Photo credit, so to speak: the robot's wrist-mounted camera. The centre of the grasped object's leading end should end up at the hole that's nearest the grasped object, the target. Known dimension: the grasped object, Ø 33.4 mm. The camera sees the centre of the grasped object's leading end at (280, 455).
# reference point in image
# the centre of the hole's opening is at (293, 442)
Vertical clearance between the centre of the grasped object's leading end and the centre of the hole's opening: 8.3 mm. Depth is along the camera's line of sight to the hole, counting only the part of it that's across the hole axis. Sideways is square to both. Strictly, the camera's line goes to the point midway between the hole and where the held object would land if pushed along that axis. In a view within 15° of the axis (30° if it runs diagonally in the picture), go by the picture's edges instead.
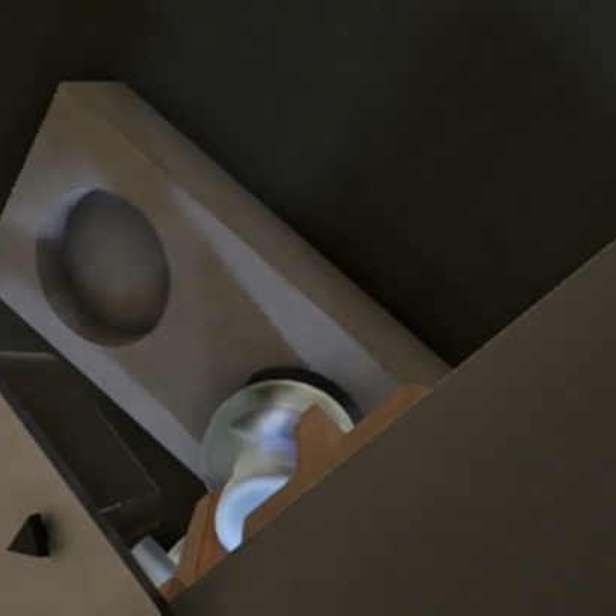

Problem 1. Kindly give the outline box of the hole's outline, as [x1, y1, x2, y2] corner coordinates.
[220, 366, 371, 514]

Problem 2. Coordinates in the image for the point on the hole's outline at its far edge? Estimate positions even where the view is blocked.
(249, 491)

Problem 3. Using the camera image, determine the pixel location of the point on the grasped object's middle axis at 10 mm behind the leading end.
(277, 473)

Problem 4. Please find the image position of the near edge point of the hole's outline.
(342, 388)

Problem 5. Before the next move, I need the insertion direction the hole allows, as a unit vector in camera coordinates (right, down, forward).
[0.41, -0.39, 0.82]

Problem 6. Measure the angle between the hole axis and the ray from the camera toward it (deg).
31 degrees

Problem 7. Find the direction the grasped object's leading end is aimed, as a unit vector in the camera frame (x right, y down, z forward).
[0.12, -0.35, 0.93]

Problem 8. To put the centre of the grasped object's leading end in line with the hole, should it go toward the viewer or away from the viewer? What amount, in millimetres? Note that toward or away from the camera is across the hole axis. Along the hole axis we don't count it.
away, 1 mm

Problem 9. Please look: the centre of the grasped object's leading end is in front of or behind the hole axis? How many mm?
in front, 1 mm

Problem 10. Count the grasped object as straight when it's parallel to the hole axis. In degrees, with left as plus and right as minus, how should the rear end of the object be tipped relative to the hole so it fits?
+12°

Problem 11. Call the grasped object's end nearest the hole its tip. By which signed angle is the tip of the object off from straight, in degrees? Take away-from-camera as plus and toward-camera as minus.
+14°

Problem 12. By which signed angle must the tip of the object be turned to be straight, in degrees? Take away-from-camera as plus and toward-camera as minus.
-14°
